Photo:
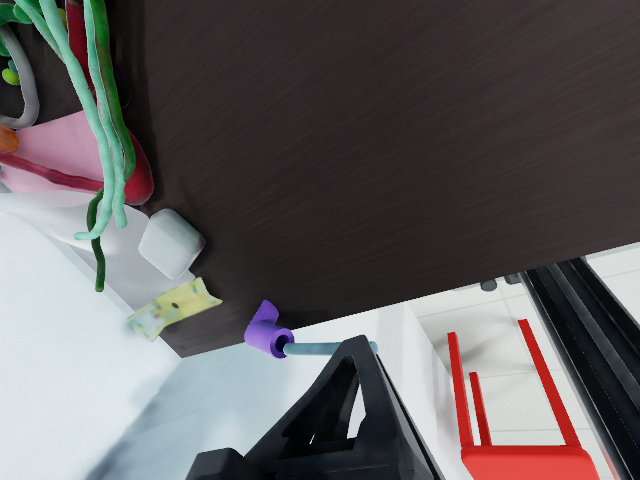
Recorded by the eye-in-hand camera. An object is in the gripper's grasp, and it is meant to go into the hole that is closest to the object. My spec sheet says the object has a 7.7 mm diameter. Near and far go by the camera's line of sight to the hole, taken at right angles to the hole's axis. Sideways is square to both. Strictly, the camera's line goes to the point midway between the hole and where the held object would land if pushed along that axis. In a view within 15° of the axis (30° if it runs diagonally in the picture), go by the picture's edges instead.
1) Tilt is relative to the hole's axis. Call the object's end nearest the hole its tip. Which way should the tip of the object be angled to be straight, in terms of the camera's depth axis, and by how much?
Away from the camera, 5.5°
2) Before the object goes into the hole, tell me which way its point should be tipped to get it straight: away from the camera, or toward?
Away
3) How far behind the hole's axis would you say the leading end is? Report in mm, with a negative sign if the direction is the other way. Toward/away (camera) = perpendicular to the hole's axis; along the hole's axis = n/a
2
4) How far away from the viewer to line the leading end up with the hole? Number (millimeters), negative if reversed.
-2
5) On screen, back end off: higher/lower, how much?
Higher, 12.1°
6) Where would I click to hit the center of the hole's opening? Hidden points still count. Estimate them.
(282, 343)
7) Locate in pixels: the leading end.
(287, 349)
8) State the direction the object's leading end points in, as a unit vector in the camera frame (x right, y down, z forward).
[-0.74, 0.24, 0.63]
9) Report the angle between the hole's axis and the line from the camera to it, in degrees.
33.5
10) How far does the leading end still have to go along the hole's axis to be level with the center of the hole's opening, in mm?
5 mm
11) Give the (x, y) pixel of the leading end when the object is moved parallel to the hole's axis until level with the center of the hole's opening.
(283, 347)
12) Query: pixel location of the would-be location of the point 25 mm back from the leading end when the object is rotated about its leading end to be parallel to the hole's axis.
(309, 357)
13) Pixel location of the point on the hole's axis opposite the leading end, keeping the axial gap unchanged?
(286, 344)
